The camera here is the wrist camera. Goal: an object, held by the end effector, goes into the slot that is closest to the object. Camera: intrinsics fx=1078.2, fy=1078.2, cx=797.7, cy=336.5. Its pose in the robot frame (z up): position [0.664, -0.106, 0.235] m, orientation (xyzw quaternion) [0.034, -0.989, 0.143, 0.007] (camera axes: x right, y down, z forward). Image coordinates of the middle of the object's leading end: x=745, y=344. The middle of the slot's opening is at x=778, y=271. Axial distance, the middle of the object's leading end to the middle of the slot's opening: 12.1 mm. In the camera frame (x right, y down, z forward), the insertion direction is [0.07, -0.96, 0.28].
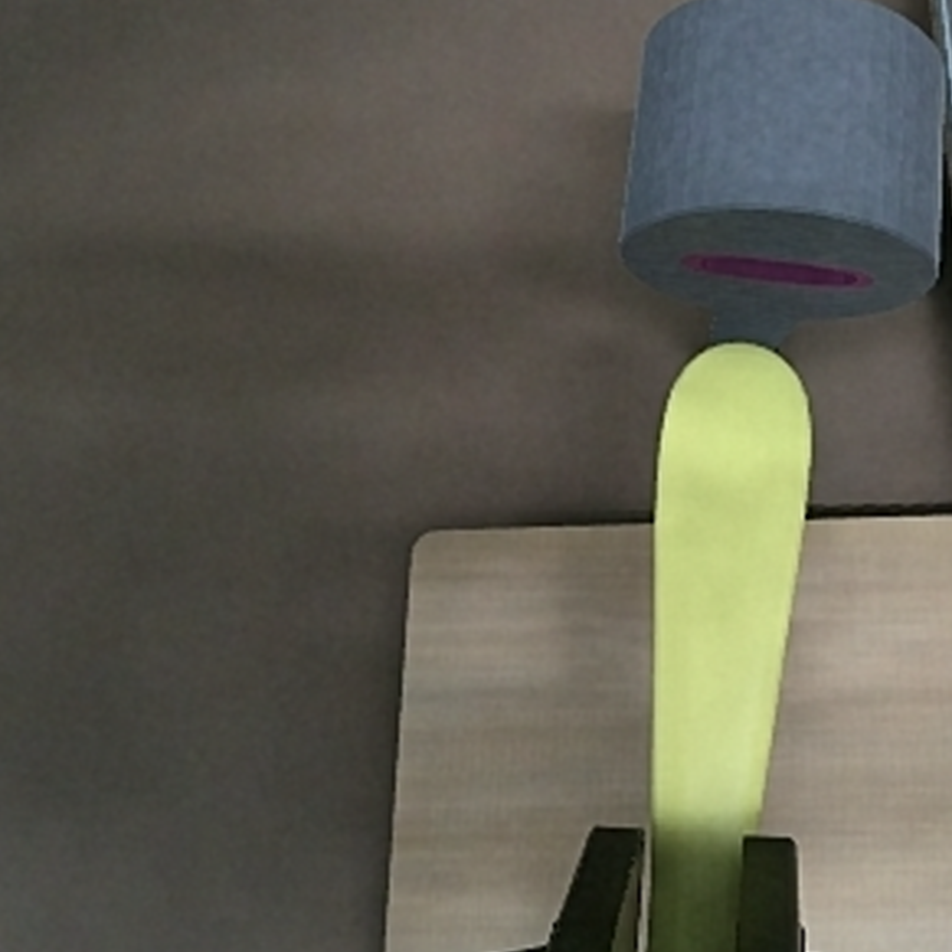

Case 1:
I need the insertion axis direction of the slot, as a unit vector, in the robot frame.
[0.00, -1.00, 0.00]

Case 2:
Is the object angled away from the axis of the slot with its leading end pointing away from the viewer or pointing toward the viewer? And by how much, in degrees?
Away, 0.9°

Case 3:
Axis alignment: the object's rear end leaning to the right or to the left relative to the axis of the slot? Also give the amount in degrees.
Left, 0.4°

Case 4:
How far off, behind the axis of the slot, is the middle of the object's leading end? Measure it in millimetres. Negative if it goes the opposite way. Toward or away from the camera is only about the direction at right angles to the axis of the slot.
1.6

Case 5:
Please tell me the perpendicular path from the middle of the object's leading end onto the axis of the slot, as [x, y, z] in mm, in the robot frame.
[-4.5, 0.0, 1.5]

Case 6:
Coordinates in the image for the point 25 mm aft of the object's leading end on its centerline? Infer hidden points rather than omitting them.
x=730, y=500

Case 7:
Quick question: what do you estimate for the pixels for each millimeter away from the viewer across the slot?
2.1

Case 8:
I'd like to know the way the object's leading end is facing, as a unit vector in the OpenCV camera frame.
[0.07, -0.95, 0.30]

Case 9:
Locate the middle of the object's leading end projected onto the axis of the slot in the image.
x=773, y=343

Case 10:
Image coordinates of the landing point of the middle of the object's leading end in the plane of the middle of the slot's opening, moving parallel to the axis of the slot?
x=750, y=272
